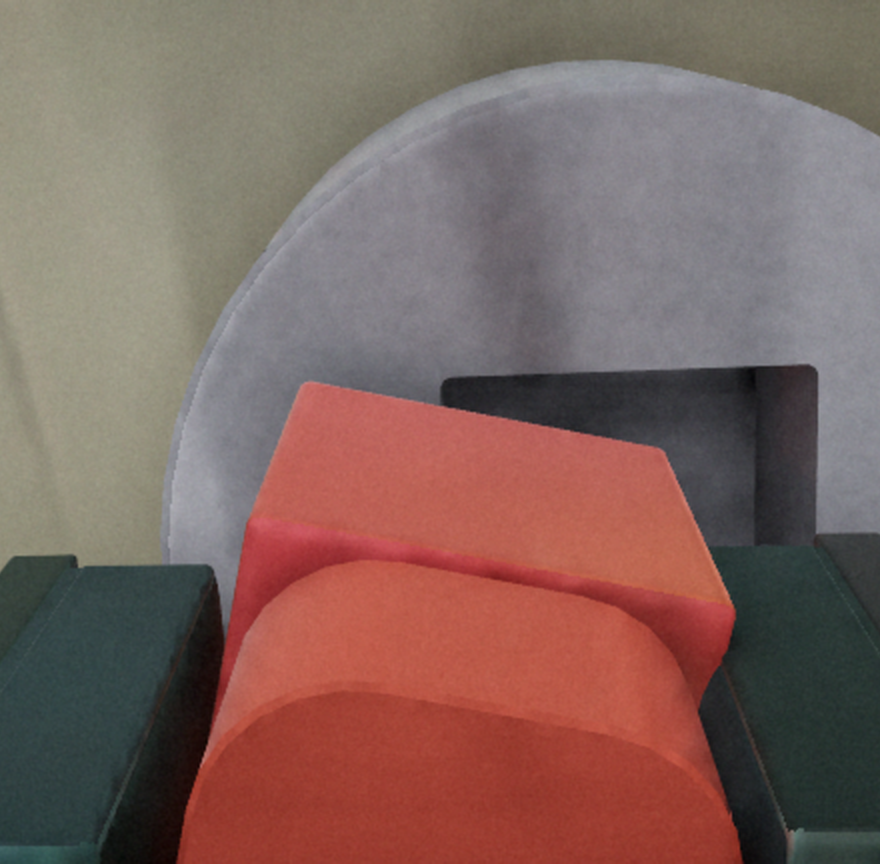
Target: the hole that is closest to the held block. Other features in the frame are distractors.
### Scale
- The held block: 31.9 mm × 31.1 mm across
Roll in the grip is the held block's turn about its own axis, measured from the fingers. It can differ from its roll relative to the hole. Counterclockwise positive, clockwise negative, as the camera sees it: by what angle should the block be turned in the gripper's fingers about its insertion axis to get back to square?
12°

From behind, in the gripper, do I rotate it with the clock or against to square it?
against

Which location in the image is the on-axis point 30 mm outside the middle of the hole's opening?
[674, 679]

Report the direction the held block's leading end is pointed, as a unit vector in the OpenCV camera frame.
[0.01, -0.24, 0.97]

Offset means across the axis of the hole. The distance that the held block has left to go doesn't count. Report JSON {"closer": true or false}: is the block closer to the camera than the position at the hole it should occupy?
{"closer": true}

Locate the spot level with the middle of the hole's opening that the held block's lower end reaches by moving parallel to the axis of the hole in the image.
[447, 552]

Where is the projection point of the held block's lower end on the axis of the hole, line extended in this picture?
[645, 595]

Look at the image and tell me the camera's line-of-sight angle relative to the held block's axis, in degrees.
19 deg

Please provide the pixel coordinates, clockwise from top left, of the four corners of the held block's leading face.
[300, 378], [668, 449], [587, 793], [237, 729]

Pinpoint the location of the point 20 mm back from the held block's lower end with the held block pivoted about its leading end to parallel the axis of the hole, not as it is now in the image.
[449, 681]

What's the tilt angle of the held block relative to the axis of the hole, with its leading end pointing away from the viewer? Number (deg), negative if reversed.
0

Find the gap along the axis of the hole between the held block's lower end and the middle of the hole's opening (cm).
1.11 cm

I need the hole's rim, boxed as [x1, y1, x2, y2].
[439, 364, 818, 736]

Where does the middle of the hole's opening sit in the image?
[631, 555]

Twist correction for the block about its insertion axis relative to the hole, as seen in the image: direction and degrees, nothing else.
counterclockwise 13°

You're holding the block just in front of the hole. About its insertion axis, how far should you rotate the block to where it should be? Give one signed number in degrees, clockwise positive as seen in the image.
-13°

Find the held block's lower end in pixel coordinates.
[448, 592]
